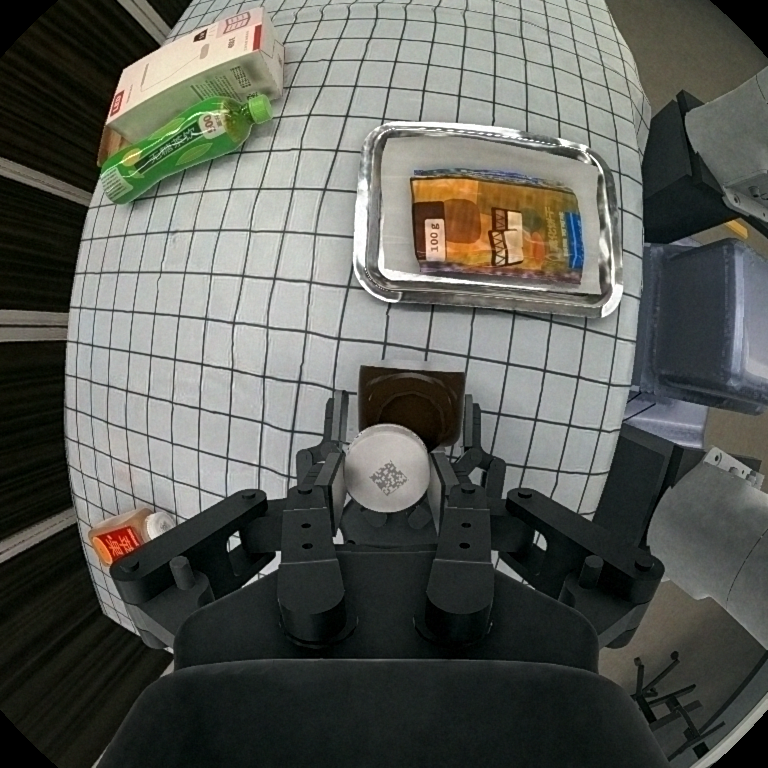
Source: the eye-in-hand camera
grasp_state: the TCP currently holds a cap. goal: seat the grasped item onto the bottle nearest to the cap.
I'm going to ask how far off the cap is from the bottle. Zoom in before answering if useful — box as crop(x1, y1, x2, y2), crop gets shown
crop(260, 340, 500, 580)
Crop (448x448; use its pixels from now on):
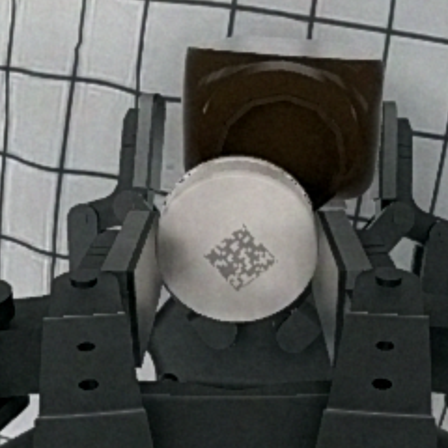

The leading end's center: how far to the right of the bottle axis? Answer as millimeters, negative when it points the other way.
-8.5

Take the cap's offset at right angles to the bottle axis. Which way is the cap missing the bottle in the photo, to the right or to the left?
It's missing it to the left.

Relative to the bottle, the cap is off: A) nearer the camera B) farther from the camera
B

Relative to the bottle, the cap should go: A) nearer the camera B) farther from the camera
A
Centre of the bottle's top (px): (280, 161)
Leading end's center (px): (237, 231)
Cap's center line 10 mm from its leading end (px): (236, 246)
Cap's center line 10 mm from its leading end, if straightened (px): (234, 245)
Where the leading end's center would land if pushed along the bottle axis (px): (238, 224)
